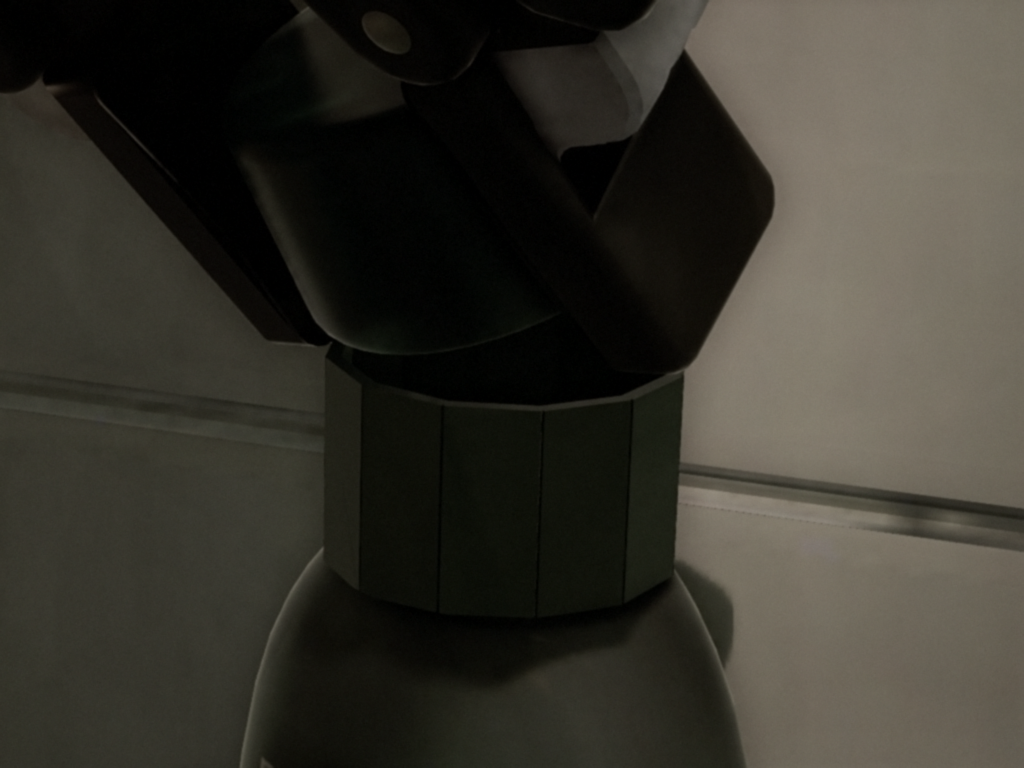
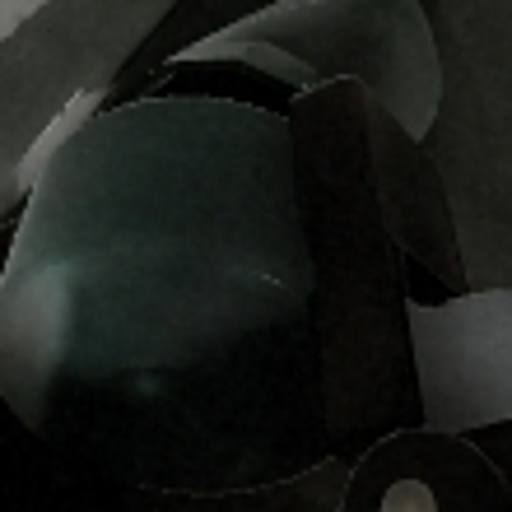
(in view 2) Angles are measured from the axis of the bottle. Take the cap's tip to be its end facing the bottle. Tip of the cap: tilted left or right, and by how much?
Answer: Left by 4°

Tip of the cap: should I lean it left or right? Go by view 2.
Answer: Right.

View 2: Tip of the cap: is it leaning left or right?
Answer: Left.

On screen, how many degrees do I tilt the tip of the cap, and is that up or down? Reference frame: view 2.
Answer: 27°, down

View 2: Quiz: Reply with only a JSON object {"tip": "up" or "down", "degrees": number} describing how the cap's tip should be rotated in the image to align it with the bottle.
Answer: {"tip": "down", "degrees": 27}
